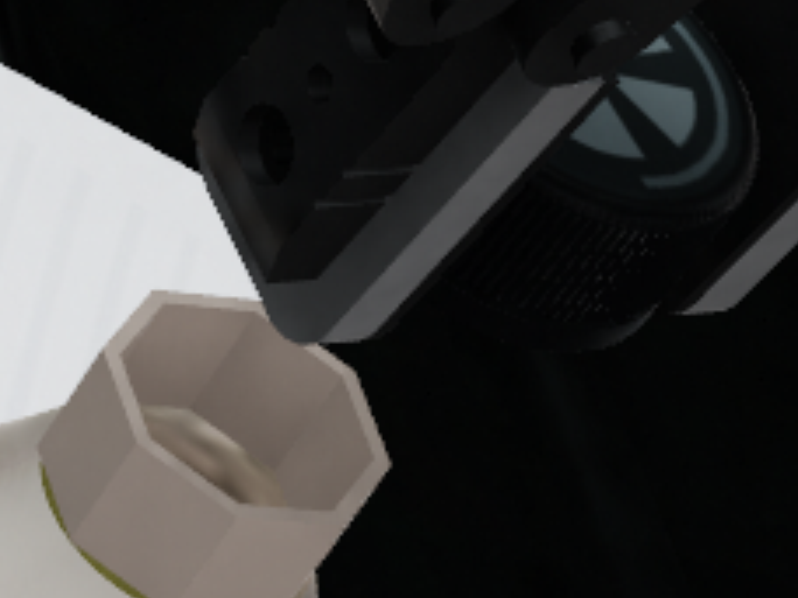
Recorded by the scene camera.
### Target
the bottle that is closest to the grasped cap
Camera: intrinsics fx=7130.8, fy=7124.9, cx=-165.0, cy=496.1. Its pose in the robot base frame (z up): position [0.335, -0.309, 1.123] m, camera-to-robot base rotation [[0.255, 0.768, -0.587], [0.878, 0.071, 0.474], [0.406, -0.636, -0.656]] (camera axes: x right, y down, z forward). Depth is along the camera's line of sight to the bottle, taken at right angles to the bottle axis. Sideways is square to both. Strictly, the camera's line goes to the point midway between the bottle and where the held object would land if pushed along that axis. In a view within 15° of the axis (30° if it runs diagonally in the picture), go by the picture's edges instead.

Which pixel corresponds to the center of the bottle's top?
(247, 405)

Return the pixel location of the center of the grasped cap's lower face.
(486, 196)

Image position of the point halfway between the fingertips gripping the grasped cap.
(494, 187)

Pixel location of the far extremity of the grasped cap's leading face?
(553, 99)

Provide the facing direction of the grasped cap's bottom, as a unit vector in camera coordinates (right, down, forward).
[-0.43, 0.61, 0.67]

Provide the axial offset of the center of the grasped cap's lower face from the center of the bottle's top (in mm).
26.3

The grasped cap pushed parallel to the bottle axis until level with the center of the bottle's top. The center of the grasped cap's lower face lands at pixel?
(336, 411)

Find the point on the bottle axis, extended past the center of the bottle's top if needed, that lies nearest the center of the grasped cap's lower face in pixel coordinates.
(396, 189)

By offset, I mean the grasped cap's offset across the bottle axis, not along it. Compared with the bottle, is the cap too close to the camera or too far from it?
Too far

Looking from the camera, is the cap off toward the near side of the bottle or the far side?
Far side

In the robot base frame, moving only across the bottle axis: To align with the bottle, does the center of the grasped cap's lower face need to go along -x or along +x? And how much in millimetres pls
0.3 mm +x

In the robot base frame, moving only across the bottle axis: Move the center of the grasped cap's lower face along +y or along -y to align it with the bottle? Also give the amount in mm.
8.6 mm -y

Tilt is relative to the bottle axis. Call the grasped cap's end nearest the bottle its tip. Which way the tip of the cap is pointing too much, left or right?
It points too much to the left.

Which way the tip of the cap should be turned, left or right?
It should be turned to the right.

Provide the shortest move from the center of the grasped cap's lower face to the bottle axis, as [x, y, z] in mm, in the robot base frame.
[0.3, -8.6, 0.0]

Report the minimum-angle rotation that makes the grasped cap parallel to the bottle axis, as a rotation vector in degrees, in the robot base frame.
[1, -2, 0]

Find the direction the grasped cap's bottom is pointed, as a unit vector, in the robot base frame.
[-0.04, -0.02, -1.00]

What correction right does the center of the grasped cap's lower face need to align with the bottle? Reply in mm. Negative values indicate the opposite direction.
-6.1

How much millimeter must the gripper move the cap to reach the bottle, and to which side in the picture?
6.1 mm to the left
